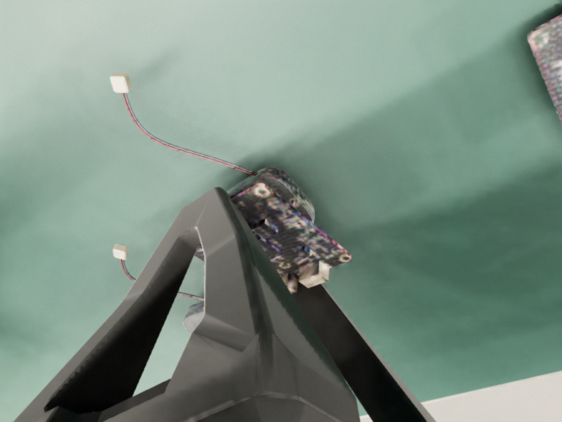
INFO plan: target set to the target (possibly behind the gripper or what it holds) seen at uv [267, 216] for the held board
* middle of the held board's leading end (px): [260, 243]
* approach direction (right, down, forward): [0.14, -0.60, 0.79]
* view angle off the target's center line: 39.0°
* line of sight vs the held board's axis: 54.8°
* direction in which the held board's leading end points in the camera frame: [0.10, -0.76, 0.64]
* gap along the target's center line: 12 mm
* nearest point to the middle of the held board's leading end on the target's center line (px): [260, 242]
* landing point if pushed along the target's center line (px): [266, 217]
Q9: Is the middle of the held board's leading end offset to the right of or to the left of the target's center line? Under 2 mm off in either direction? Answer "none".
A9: none
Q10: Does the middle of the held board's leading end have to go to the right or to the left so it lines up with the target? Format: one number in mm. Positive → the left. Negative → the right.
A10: 0
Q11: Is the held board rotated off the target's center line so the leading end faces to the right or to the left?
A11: left
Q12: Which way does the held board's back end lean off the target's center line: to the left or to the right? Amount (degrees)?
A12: right, 4.7°
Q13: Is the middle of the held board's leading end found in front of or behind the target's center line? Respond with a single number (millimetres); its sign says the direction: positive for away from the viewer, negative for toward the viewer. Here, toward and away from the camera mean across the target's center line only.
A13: 0
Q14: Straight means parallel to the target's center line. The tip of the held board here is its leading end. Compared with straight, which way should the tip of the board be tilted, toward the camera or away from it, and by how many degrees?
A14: Away from the camera, 12.3°
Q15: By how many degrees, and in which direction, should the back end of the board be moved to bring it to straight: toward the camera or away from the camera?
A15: 12.3°, toward the camera
